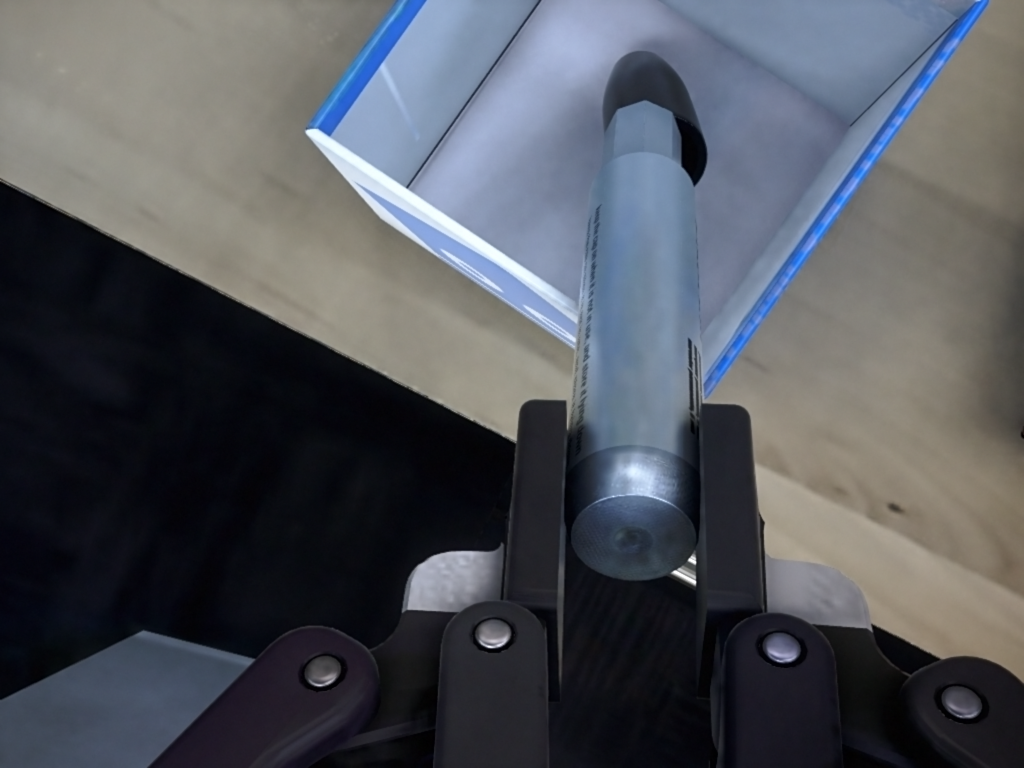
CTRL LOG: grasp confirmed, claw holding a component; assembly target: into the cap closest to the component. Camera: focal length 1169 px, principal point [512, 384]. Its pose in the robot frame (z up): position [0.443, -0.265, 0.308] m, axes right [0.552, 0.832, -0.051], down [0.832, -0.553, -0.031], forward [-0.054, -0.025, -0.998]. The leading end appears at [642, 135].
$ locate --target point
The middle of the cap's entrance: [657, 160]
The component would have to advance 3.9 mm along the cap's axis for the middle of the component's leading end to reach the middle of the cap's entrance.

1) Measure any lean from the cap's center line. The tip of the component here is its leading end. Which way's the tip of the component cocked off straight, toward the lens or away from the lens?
Toward

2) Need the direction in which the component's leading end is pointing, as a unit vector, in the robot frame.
[-0.52, 0.42, -0.75]

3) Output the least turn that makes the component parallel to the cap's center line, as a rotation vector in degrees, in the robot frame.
[-6, -1, 3]

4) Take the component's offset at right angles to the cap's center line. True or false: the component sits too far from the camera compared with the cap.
False

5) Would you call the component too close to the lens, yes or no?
Yes

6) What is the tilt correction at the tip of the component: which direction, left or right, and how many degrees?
Left, 6°

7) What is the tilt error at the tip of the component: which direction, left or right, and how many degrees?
Right, 6°

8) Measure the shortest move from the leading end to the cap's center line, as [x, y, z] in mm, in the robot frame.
[7.3, -0.1, -5.0]
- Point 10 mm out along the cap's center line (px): [662, 180]
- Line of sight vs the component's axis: 28°
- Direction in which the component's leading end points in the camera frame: [0.10, -0.64, 0.76]
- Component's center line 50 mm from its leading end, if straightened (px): [665, 250]
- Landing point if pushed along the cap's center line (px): [641, 127]
